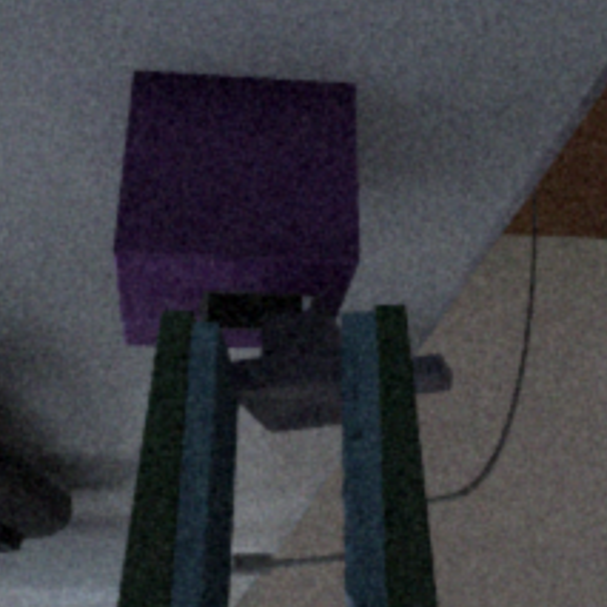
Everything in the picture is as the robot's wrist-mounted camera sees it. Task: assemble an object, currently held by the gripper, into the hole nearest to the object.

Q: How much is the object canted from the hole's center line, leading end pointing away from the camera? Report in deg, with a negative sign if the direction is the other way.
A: +6

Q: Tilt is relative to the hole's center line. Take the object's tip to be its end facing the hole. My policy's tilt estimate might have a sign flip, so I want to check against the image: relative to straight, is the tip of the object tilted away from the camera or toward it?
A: The tip is tilted away from the camera.

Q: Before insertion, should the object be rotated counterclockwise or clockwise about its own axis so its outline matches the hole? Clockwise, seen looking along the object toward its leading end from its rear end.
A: clockwise

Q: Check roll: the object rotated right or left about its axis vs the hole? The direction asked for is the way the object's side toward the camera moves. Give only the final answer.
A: left

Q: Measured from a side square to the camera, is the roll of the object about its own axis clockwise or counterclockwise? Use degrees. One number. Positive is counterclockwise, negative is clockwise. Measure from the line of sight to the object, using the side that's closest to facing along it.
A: +18

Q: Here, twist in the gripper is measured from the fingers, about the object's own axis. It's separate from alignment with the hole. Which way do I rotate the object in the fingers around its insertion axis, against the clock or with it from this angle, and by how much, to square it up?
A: With the clock, 15°

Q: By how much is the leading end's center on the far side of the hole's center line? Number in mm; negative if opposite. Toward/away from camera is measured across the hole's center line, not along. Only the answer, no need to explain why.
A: 0

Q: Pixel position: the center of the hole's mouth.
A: (257, 312)

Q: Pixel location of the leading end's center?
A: (303, 325)

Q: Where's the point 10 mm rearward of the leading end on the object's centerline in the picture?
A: (302, 397)

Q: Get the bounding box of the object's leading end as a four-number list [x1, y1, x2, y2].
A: [262, 307, 343, 342]

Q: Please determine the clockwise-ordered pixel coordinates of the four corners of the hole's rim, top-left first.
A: (209, 293), (312, 296), (301, 329), (205, 327)

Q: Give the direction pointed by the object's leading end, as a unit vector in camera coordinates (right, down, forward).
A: [-0.03, -0.78, 0.63]

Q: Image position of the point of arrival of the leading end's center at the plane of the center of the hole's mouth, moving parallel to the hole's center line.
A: (303, 312)
